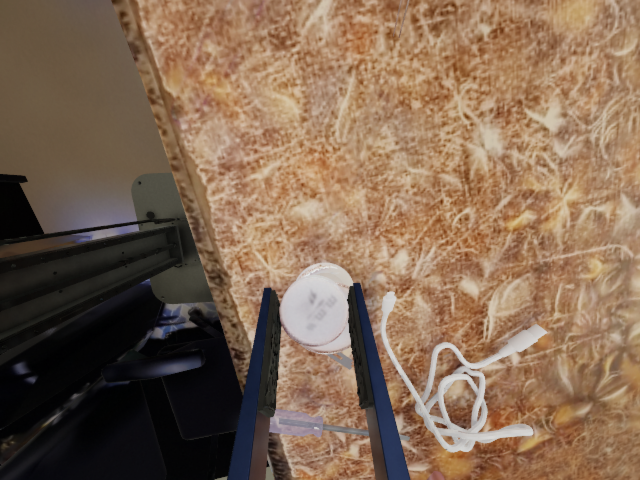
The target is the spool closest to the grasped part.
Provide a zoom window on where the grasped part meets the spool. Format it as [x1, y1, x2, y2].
[210, 170, 430, 390]
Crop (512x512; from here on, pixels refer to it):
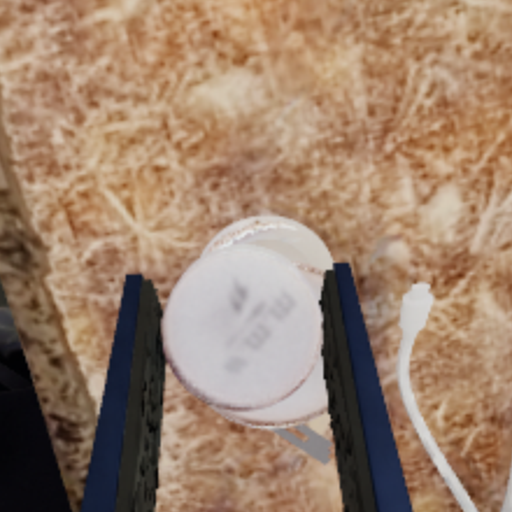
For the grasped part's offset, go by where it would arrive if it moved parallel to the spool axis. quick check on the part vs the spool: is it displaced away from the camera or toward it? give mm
toward the camera, 14.6 mm
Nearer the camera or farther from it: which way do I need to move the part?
Farther from it.
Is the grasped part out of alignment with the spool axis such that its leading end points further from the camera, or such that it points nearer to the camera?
Further
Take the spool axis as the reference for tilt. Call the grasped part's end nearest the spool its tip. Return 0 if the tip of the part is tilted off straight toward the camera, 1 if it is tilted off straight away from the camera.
1
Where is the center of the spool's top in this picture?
(275, 348)
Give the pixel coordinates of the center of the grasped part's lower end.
(243, 318)
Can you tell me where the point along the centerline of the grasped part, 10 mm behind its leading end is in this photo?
(242, 332)
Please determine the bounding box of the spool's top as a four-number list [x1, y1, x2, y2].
[182, 261, 366, 430]
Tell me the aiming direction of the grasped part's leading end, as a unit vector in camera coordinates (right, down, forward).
[-0.01, -0.02, 1.00]
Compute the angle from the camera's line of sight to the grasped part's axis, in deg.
18°
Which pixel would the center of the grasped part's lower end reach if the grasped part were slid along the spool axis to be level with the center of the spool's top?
(242, 304)
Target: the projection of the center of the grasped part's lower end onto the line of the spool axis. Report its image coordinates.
(277, 365)
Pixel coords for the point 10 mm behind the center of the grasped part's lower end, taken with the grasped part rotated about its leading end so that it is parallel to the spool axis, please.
(243, 339)
